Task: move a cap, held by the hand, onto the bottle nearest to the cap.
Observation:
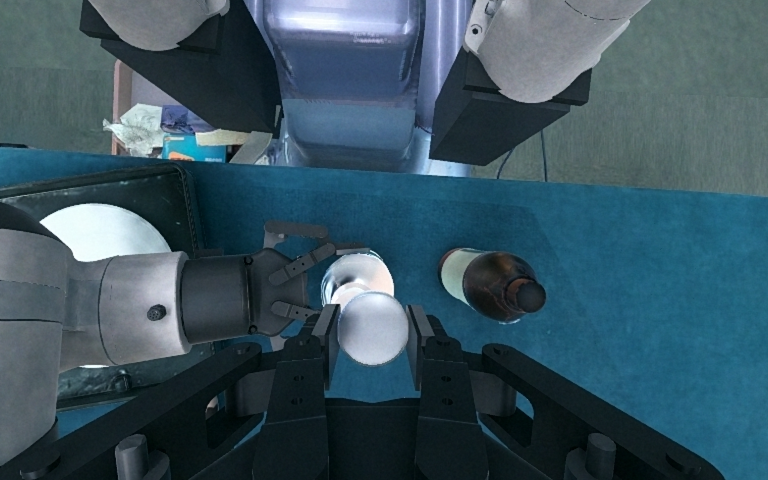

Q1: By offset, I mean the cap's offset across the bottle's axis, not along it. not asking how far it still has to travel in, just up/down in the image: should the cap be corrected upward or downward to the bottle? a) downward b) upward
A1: a
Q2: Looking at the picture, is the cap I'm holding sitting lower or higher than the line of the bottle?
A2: higher
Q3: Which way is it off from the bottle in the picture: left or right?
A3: Right
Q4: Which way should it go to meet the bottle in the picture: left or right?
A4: Left
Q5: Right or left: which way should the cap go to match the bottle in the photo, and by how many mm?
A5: Left, 12.7 mm
